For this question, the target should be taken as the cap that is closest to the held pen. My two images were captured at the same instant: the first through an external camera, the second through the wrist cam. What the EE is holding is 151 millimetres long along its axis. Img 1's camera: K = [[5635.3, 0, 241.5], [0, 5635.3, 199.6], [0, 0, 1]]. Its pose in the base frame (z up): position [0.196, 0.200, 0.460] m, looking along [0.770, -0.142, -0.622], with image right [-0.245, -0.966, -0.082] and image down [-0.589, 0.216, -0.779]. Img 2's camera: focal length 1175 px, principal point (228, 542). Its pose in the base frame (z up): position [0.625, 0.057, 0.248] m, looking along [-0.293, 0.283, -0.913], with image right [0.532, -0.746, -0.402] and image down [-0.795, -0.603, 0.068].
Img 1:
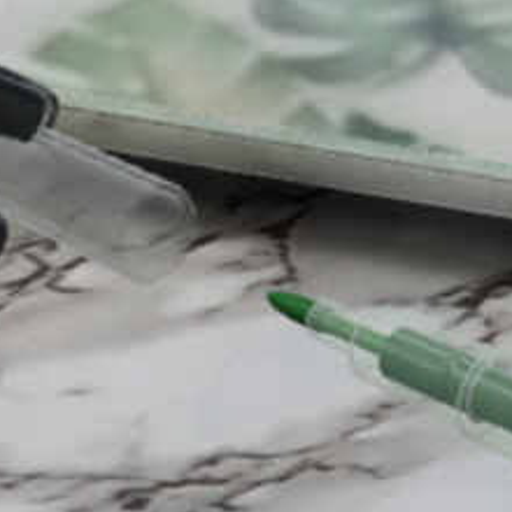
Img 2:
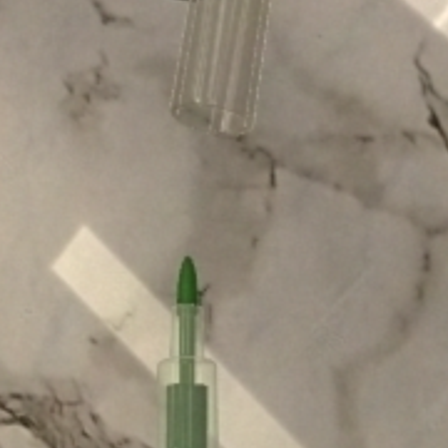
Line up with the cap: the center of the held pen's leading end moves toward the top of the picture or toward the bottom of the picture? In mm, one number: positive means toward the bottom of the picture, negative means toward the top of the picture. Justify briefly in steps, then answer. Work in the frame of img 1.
Leading end at (266, 294), cap at (156, 234)
Gap along the axis ≈ 16.7 mm
Pushed straight in, it lands at (152, 238)
Its miss has a component of 4.8 px toward the bottom of the picture
Scale that way ≈ 10.18 px/mm
Offset = 4.8 / 10.18 = 0.5 mm
Final answer: -0.5
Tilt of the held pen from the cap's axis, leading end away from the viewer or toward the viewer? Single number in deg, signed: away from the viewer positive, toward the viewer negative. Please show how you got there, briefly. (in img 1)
If it were straight, the held pen would be seen about 48° from end-on
It's seen about 57° from end-on
Its tail end leans 57 - 48 = 9° away from the viewer, so its leading end points toward the viewer
Final answer: -9
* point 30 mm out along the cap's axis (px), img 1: (364, 337)
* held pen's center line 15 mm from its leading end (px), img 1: (387, 348)
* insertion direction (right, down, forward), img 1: [-0.67, -0.32, 0.67]
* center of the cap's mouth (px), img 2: (211, 119)
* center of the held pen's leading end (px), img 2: (187, 255)
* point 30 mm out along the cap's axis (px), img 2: (174, 362)
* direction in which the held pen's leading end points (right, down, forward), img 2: [0.01, -1.00, -0.05]
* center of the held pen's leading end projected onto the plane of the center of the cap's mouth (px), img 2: (208, 120)
